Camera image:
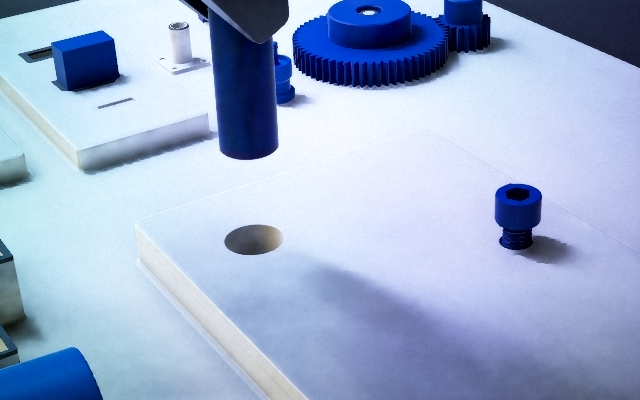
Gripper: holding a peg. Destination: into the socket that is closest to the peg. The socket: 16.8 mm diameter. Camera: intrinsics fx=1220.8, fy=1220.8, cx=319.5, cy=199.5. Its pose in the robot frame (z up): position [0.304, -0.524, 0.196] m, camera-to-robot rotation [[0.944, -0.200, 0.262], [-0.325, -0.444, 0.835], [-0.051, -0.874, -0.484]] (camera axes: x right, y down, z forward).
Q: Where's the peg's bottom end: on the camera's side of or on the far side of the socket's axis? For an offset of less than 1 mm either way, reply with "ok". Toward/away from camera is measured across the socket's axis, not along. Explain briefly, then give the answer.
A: Bottom at (249, 147), socket at (254, 239)
Gap along the axis ≈ 31.2 mm
Pushed straight in, it lands at (258, 247)
Its miss has a component of 8.7 px towards the camera
Scale that way ≈ 1.82 px/mm
Offset = 8.7 / 1.82 = 4.8 mm
So: Camera's side
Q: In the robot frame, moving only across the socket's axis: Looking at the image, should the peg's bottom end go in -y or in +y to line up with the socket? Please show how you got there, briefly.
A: Move right ≈ -0.8 mm, along [0.97, -0.24, 0.00]
Move away from the camera ≈ 4.8 mm, along [0.24, 0.97, 0.00]
y: -0.8 × -0.24 + 4.8 × 0.97 = 4.8 mm
So: +y
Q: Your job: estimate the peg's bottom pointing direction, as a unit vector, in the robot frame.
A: [-0.01, 0.00, -1.00]
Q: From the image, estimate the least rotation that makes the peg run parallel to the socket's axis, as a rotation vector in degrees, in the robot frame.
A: [0, -1, 0]
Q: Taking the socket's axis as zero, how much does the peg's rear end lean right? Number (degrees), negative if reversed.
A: 1
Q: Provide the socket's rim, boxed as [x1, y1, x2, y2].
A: [224, 224, 283, 254]
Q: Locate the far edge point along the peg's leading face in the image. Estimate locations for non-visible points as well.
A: (248, 134)
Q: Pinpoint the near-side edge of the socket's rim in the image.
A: (255, 254)
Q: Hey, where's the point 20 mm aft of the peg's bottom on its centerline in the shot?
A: (244, 78)
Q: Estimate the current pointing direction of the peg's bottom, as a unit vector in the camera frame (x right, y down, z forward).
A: [0.04, 0.87, 0.48]
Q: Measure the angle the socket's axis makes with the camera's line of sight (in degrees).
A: 59
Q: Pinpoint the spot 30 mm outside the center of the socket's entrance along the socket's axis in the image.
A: (245, 144)
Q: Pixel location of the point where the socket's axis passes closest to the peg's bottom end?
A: (245, 140)
